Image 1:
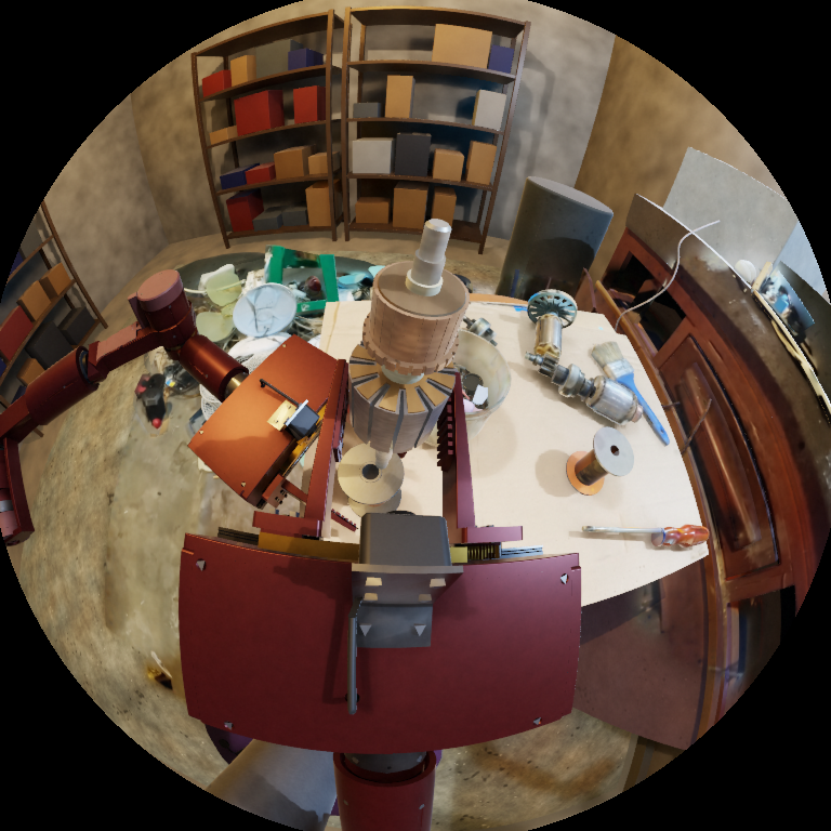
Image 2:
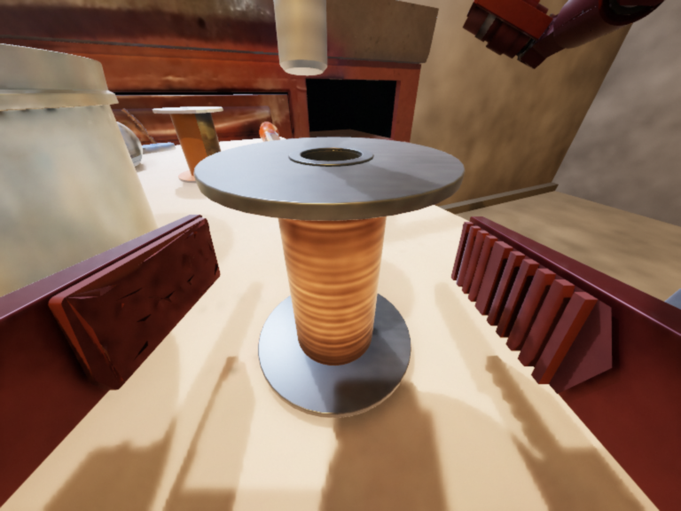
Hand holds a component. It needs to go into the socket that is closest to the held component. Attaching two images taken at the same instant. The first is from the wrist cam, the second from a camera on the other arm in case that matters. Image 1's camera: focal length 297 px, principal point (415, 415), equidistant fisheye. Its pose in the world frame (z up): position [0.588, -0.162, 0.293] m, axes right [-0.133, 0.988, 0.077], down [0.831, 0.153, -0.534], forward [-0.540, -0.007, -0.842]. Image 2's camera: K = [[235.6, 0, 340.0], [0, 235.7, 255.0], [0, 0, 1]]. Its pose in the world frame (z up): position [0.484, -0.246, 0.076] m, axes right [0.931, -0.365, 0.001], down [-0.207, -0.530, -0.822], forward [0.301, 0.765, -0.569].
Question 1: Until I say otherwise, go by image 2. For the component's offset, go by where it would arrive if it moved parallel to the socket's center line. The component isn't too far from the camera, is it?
Yes, it is.
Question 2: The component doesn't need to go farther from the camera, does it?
No, it doesn't.
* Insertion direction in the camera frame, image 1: [-0.08, 0.53, 0.84]
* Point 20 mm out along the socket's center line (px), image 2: (328, 31)
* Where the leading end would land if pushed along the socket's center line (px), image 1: (381, 470)
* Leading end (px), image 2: (304, 71)
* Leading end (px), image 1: (381, 463)
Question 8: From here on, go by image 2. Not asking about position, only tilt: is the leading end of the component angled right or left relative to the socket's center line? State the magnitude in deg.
0 degrees
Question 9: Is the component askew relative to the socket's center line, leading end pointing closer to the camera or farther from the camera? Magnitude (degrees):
Closer, 7 degrees
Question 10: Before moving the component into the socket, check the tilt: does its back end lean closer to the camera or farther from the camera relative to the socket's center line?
Farther
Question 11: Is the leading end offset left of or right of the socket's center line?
Left
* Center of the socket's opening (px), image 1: (370, 471)
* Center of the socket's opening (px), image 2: (331, 153)
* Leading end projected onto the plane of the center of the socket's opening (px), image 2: (309, 147)
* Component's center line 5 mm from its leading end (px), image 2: (302, 41)
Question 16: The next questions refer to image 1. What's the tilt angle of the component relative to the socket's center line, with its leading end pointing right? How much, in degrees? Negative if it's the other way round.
-5
